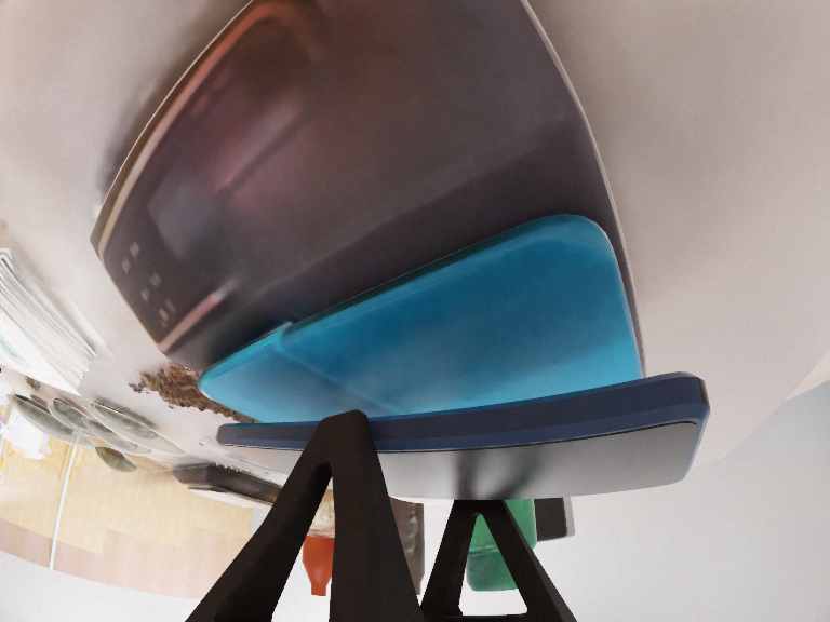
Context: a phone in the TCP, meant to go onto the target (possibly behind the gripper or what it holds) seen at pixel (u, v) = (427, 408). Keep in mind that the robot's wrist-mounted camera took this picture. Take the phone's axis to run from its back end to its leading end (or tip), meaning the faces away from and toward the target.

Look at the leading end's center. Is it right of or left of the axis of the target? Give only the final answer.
Left
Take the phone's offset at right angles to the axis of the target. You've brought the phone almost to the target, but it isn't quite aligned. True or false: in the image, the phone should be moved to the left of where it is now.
False
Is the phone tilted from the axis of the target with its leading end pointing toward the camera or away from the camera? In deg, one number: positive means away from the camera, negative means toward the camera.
-1.6
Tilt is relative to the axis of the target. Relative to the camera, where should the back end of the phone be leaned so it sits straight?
Toward the camera
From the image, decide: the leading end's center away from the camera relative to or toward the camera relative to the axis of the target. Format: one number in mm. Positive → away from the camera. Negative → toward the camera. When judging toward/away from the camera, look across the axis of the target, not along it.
-27.5
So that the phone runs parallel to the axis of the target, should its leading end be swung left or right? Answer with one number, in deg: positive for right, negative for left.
-8.2
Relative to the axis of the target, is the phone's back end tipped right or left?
Left
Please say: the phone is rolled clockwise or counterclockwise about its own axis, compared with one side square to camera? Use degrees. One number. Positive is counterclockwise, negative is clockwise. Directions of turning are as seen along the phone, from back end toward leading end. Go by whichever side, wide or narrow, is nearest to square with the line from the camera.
34.9
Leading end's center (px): (425, 455)
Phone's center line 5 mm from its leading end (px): (423, 469)
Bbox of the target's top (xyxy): [187, 200, 645, 466]
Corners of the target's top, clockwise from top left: (187, 389), (593, 200), (645, 402), (375, 466)
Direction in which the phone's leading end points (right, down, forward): [0.14, -0.80, 0.58]
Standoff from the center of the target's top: 29.2 mm
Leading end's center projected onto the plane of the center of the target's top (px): (425, 379)
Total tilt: 8.4°
